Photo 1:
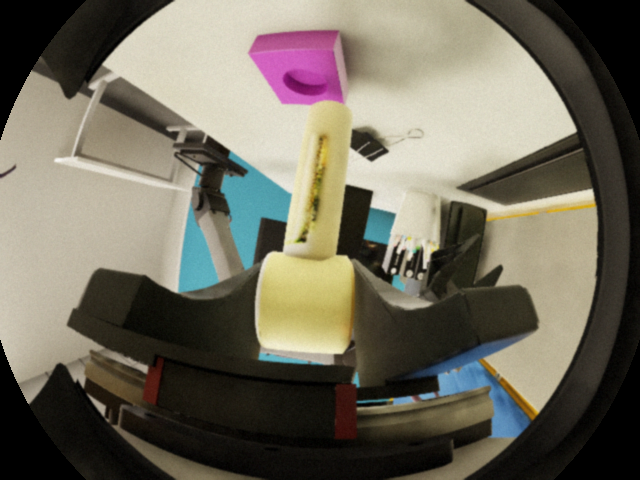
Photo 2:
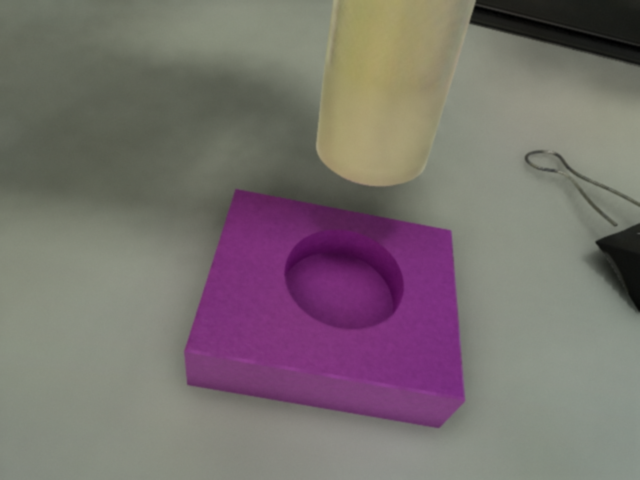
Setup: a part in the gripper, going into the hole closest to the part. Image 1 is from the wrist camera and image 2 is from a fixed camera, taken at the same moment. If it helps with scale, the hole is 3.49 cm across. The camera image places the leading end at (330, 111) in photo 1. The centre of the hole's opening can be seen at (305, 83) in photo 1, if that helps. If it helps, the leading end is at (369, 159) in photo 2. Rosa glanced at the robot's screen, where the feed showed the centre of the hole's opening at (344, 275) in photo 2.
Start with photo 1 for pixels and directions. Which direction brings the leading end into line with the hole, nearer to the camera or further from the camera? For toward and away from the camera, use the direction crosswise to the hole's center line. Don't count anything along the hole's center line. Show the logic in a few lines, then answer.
Photo 1: leading end at (330, 111), hole at (305, 83)
Photo 2: leading end at (369, 159), hole at (344, 275)
Let g be the gap along the axis, d the offset away from photo 1's camera, and s the offset to the right in photo 1
s ≈ 22.6 mm
In photo 1 it looks 14.5 mm out along the axis: 0.82 g + 0.57 d - 0.04 s = 14.5
In photo 2 it looks -3.9 mm across the axis (right is positive): 0.99 d + 0.16 s = -3.9
Solving: g = 24.1 mm, d = -7.6 mm
Answer: Further
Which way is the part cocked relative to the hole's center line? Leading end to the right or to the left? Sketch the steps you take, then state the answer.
Leading end at (330, 111)
50 mm back along its center line: (323, 177)
If it were straight, that would be at (314, 178)
The difference has a component of 7.8 px to the right
At about 1.59 px/mm, that's 7.8 / 1.59 = 4.9 mm
Its tail end leans asin(4.9 / 50) = 6° that way, so its leading end points to the left
Answer: Left
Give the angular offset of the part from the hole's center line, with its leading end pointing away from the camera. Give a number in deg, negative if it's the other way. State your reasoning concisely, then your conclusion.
If it were straight, the part would be seen about 60° from end-on
It's seen about 55° from end-on
Its tail end leans 60 - 55 = 5° nearer to the camera, so its leading end points further from the camera
Answer: +5
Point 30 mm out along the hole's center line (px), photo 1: (295, 115)
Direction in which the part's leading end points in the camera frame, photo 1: [0.10, -0.99, 0.05]
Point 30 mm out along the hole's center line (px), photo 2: (369, 204)
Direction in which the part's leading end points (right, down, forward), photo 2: [-0.11, 0.73, 0.67]
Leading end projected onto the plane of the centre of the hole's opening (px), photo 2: (352, 216)
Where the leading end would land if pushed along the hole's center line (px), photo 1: (336, 85)
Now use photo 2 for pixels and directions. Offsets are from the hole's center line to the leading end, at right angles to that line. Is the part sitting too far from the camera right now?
Yes
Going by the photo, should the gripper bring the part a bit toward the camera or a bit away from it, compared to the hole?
A bit toward the camera, 23.6 mm.
